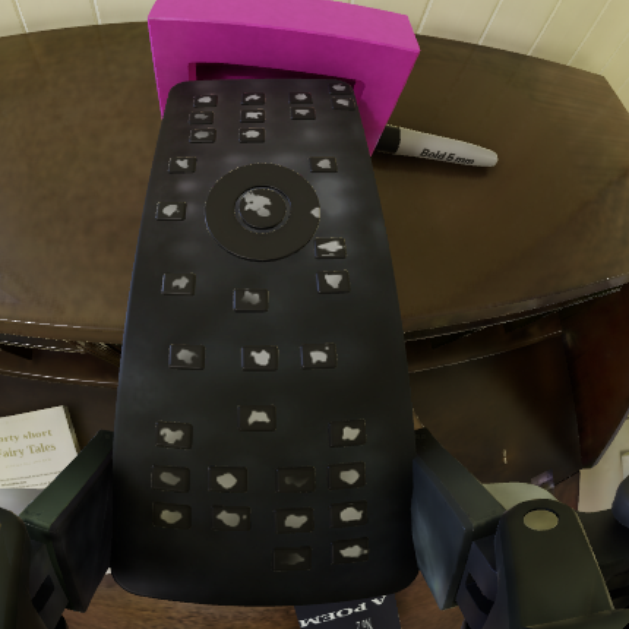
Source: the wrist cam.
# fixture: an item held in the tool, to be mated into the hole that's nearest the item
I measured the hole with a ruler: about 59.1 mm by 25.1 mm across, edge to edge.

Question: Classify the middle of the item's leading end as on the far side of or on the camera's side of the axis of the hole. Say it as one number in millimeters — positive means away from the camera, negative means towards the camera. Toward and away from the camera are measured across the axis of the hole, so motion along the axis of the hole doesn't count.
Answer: -1
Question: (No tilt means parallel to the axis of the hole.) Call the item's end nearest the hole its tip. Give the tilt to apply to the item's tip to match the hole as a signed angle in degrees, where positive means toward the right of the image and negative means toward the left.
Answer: +4.6°
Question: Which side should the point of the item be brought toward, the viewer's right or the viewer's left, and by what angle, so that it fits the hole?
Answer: The viewer's right, 4.6°
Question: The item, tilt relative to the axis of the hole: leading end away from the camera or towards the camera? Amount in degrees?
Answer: 3.4 degrees away
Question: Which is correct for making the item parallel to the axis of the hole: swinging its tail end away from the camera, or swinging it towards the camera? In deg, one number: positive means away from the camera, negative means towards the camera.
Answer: 3.4
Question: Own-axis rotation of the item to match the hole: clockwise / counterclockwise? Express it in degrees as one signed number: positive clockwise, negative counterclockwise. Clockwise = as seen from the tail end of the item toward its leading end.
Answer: 5.3
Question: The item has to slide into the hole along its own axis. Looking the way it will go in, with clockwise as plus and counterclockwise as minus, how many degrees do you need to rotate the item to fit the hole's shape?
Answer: +5.3°
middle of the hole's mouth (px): (274, 96)
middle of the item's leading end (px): (261, 103)
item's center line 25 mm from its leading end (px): (261, 159)
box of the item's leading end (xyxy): [176, 77, 345, 128]
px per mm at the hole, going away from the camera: 2.1
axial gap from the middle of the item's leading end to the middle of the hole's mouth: 5 mm
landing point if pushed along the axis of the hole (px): (262, 93)
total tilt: 5.7 degrees
